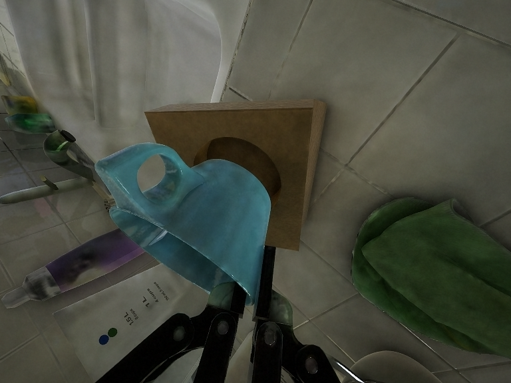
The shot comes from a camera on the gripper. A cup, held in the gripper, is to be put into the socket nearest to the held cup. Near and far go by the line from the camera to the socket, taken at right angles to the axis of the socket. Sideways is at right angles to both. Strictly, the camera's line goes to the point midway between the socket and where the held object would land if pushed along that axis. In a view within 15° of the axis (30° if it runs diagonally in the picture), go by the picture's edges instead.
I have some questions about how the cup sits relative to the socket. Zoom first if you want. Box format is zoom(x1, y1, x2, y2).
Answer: zoom(160, 60, 390, 290)
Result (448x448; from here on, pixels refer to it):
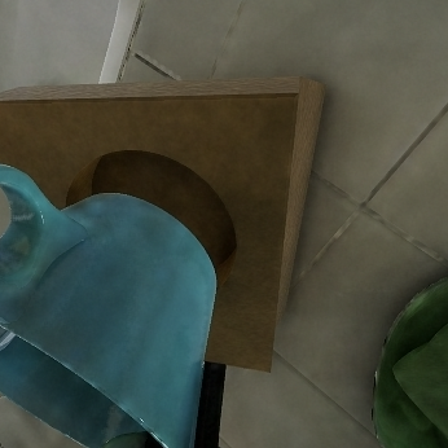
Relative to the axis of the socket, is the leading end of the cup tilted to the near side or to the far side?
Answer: Near side
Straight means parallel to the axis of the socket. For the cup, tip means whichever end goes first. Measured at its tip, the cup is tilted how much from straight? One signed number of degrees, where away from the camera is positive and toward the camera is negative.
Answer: -14°
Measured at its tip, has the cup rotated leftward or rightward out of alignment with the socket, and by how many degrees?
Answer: Rightward, 4°
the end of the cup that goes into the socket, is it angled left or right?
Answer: right
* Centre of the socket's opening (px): (147, 239)
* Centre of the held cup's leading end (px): (143, 258)
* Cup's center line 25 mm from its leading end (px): (111, 302)
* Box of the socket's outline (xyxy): [65, 150, 236, 306]
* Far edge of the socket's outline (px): (114, 290)
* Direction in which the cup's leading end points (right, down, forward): [0.42, -0.66, 0.62]
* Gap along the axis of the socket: 1.22 cm
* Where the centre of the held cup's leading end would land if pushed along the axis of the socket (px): (153, 243)
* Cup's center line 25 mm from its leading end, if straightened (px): (119, 297)
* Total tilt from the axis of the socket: 14 degrees
